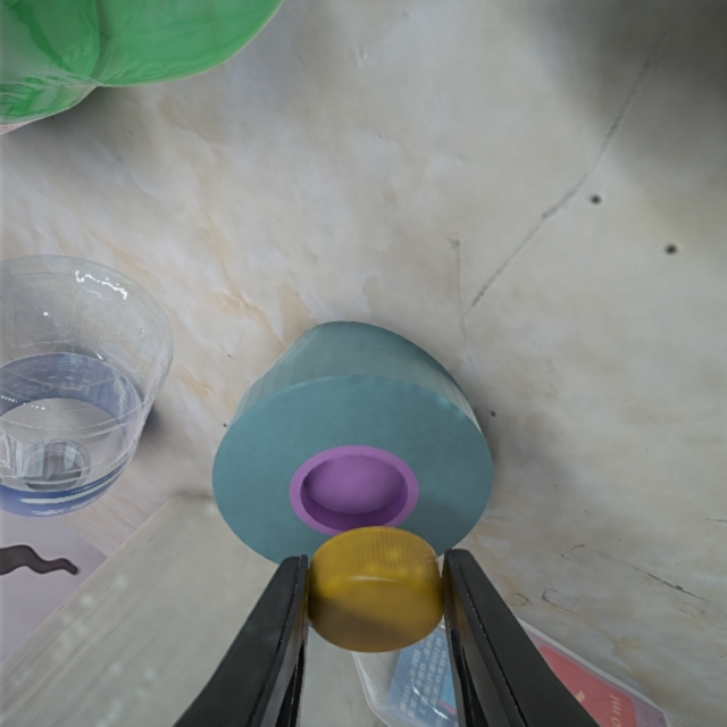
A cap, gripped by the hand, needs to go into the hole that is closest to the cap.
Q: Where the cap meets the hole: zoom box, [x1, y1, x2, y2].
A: [270, 390, 560, 680]
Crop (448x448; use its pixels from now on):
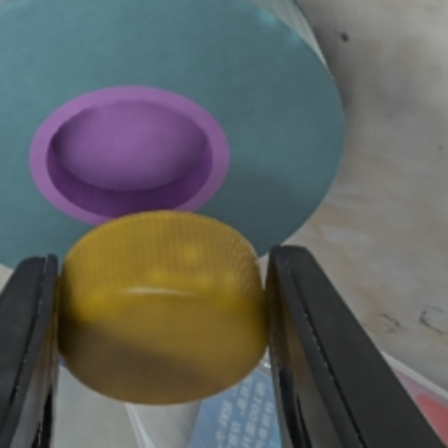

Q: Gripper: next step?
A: Shift the cap 4.4 mm left and 2.1 mm to the far side. Then push it straight in.

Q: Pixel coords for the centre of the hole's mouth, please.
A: (129, 163)

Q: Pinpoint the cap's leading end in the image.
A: (160, 277)

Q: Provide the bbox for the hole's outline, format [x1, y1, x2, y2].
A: [46, 99, 213, 218]

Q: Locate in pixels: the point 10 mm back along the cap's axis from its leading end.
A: (164, 345)

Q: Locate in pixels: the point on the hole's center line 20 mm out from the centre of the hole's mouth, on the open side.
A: (130, 260)

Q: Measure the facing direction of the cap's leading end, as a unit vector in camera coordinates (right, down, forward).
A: [-0.03, -0.48, 0.87]

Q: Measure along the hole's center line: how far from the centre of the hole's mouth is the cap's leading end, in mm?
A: 24.5 mm

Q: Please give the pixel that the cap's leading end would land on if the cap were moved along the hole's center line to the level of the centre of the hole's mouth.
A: (153, 154)

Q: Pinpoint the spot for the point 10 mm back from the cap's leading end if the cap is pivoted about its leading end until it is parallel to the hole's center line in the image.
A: (163, 345)

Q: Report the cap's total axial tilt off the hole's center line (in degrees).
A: 0.4°
